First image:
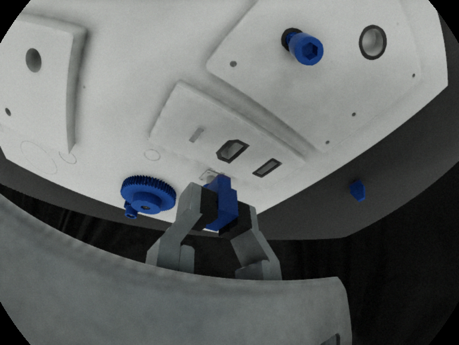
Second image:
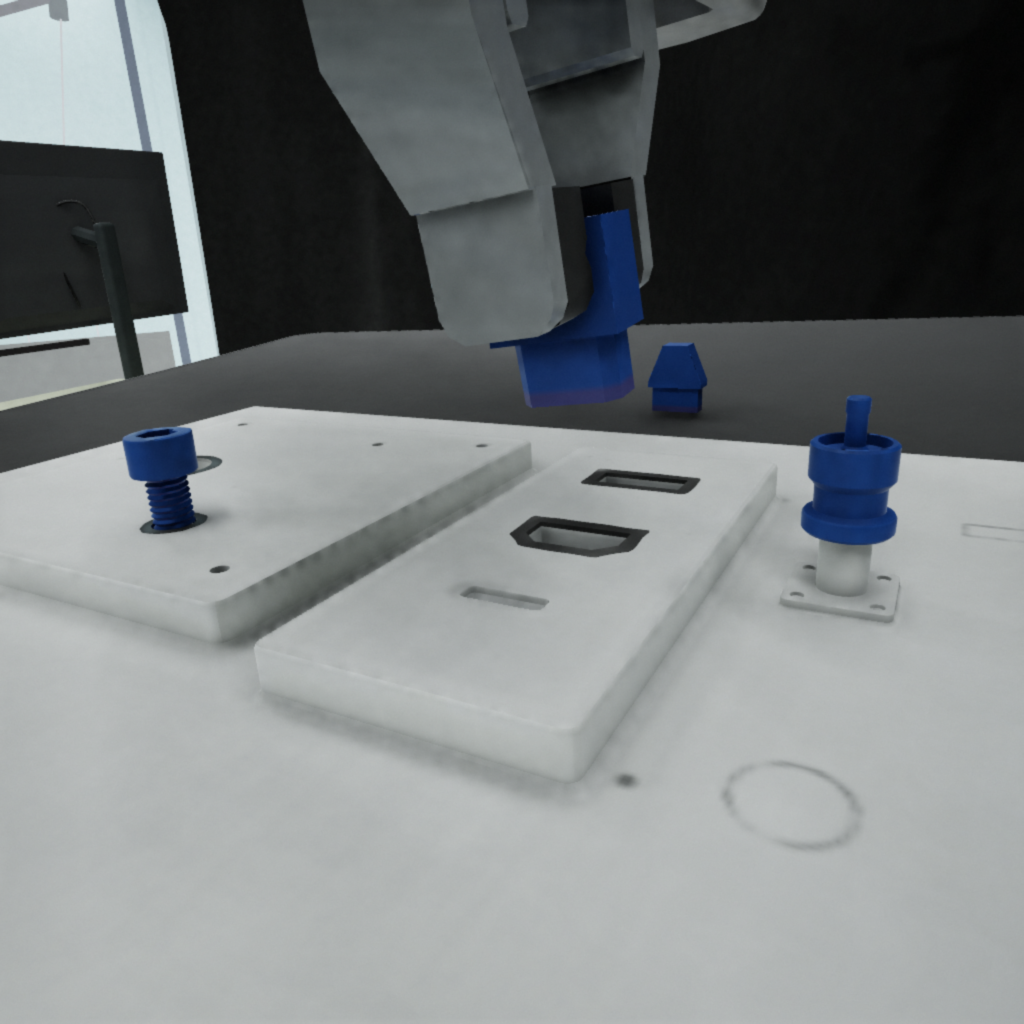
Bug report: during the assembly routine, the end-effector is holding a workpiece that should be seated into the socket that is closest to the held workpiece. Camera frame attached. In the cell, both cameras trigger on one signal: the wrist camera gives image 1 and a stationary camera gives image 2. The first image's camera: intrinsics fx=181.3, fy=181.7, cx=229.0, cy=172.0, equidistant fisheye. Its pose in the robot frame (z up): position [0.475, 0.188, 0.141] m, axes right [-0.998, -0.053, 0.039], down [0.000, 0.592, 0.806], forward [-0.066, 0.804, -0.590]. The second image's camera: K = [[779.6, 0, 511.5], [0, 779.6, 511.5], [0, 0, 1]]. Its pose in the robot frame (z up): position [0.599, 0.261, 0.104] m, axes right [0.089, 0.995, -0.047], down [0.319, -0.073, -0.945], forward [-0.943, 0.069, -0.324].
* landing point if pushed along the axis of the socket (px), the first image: (217, 150)
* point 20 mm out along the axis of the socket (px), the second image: (571, 429)
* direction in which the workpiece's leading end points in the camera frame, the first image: [-0.04, -0.71, 0.70]
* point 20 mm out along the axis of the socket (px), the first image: (232, 174)
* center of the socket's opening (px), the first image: (230, 151)
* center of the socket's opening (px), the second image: (573, 536)
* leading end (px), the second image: (577, 398)
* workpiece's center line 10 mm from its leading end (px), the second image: (567, 336)
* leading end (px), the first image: (217, 183)
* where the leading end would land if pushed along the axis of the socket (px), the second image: (580, 555)
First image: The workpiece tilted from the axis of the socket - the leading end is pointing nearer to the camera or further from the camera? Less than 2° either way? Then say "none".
further
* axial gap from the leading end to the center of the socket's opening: 27 mm
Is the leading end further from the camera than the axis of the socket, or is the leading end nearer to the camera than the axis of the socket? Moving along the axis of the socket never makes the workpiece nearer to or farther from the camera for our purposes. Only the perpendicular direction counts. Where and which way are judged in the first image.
nearer
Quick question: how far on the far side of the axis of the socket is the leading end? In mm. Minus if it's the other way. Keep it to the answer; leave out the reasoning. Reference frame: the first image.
-1
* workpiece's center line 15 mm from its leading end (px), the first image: (217, 203)
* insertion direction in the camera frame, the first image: [-0.04, -0.81, 0.59]
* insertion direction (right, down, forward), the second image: [0.05, 0.94, 0.32]
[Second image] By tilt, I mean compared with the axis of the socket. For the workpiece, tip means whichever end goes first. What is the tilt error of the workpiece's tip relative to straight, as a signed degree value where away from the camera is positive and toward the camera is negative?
+2°
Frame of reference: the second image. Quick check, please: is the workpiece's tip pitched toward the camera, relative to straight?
No
